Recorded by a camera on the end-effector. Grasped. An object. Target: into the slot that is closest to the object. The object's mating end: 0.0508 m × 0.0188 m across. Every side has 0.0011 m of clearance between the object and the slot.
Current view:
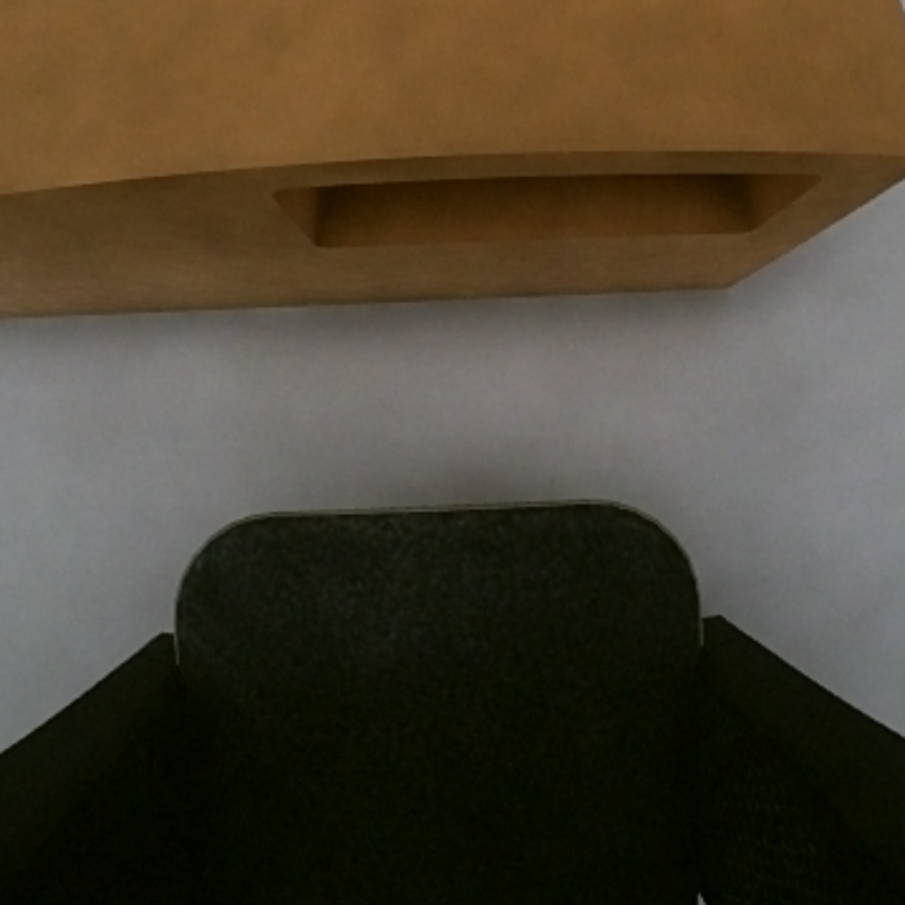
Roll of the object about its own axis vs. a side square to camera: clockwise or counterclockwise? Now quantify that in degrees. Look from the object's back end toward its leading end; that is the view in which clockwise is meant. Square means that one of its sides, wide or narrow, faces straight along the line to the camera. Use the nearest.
1° counterclockwise
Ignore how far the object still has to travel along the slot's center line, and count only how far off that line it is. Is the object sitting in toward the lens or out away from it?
out
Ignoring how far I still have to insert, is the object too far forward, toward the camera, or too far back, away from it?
It's too far back.
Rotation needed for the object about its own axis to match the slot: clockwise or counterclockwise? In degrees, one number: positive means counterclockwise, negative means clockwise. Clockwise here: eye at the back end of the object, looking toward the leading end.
2
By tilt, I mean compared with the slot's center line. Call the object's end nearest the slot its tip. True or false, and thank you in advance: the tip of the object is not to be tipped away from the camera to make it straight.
True
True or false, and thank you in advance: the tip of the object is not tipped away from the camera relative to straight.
False
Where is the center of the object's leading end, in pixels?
(431, 504)
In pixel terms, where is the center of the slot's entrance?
(550, 211)
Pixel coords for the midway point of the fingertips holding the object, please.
(443, 699)
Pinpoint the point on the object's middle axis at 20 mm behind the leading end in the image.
(441, 690)
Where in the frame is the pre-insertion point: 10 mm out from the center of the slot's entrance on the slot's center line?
(556, 307)
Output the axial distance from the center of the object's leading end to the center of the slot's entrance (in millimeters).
29
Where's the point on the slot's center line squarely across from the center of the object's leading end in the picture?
(567, 502)
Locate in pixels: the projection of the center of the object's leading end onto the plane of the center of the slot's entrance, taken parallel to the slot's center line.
(422, 229)
